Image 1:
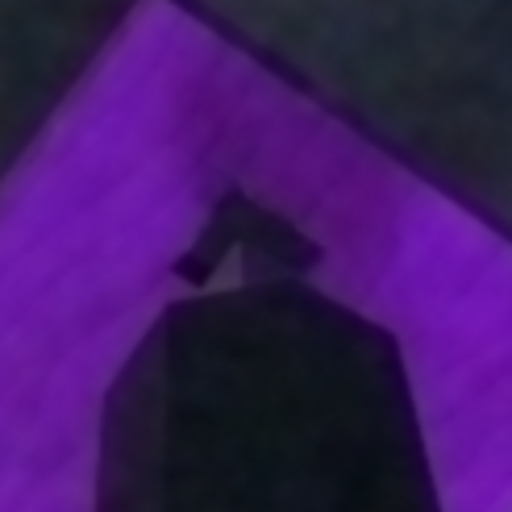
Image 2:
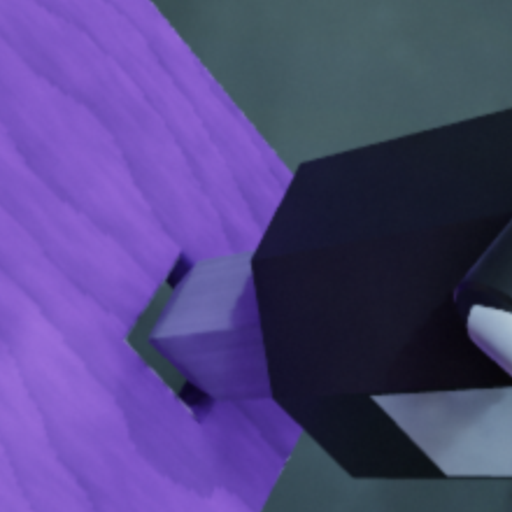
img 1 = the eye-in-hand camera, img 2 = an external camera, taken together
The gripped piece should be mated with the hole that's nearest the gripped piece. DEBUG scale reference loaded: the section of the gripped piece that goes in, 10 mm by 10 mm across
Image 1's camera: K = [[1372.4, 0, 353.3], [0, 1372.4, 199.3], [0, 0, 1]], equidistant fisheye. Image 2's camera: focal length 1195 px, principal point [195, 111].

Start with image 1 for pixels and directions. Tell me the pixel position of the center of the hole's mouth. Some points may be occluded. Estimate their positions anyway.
[248, 260]
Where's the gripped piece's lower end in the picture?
[250, 281]
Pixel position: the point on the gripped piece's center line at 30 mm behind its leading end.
[264, 452]
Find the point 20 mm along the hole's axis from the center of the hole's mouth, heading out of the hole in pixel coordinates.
[256, 369]
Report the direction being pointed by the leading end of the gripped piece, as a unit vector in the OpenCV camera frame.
[-0.11, -0.43, 0.90]
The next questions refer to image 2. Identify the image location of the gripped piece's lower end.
[183, 333]
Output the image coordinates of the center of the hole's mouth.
[191, 334]
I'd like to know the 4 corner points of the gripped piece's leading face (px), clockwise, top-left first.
[175, 276], [224, 326], [192, 391], [139, 341]
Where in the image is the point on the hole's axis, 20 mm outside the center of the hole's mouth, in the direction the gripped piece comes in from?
[332, 315]
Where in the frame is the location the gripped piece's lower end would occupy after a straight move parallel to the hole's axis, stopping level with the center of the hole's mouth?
[176, 334]
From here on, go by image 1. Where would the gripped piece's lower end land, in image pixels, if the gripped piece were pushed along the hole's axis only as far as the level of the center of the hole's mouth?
[249, 276]
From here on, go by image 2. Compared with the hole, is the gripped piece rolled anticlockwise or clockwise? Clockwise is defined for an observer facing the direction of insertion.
Anticlockwise
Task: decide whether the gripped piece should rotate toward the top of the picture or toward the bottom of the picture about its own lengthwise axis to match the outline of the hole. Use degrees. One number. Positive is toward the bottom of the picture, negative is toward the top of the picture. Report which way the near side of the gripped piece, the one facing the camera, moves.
-4
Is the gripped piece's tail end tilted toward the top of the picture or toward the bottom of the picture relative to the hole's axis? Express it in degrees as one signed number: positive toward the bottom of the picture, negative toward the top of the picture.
0
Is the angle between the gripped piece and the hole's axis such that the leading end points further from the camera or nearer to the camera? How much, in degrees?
Nearer, 2 degrees
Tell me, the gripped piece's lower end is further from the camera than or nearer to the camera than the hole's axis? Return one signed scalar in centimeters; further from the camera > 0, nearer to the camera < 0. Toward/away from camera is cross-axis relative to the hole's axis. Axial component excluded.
-0.19
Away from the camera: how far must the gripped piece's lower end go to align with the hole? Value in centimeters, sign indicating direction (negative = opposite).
+0.19
